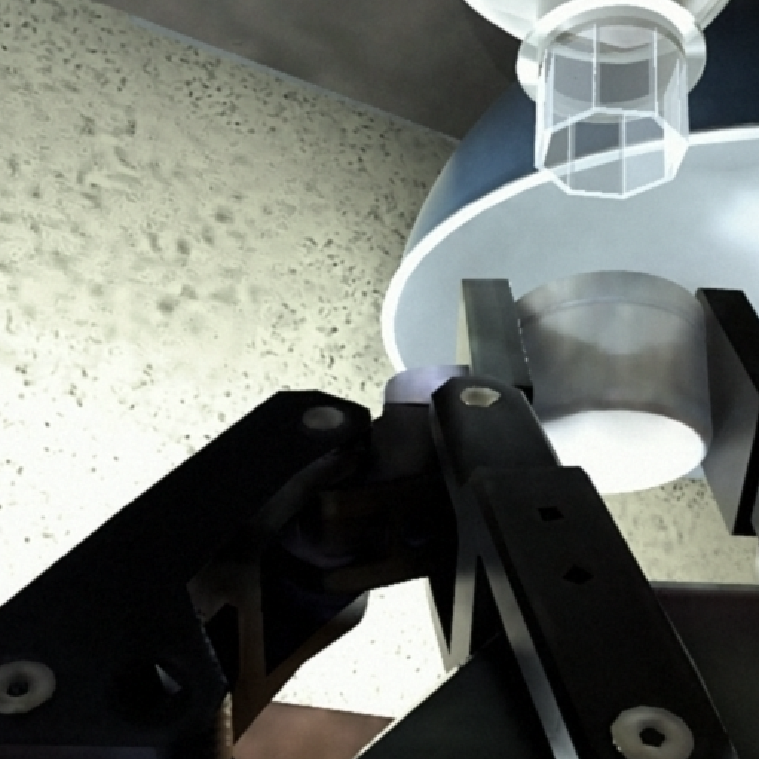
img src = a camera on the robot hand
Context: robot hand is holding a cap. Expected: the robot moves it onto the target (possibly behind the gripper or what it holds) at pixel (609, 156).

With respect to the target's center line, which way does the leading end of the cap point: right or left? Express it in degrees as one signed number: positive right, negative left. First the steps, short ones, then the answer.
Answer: Leading end at (599, 328)
20 mm back along its center line: (607, 443)
If it were straight, that would be at (598, 448)
The difference has a component of 9.0 px right
At about 6.9 px/mm, that's 9.0 / 6.9 = 1.3 mm
Its tail end leans asin(1.3 / 20) = 4° that way, so its leading end points left
Answer: -4

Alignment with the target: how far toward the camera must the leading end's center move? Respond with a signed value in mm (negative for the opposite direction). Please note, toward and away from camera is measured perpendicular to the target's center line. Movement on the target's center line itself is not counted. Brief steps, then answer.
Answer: Leading end at (599, 328), target at (609, 156)
Gap along the axis ≈ 35.5 mm
Pushed straight on, it lands at (601, 141)
Its miss has a component of 14.6 px toward the camera
Scale that way ≈ 3.59 px/mm
Offset = 14.6 / 3.59 = 4.1 mm
Answer: -4.1

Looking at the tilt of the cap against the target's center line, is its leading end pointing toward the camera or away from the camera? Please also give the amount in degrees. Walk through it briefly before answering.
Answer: Leading end at (599, 328)
20 mm back along its center line: (607, 443)
If it were straight, that would be at (598, 448)
The difference has a component of 4.5 px toward the camera
At about 2.48 px/mm, that's 4.5 / 2.48 = 1.8 mm
Its tail end leans asin(1.8 / 20) = 5° that way, so its leading end points away from the camera
Answer: Away, 5 degrees

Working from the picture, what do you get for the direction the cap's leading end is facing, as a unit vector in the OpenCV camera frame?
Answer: [0.03, -0.87, 0.50]

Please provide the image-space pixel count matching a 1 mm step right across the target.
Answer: 5.9
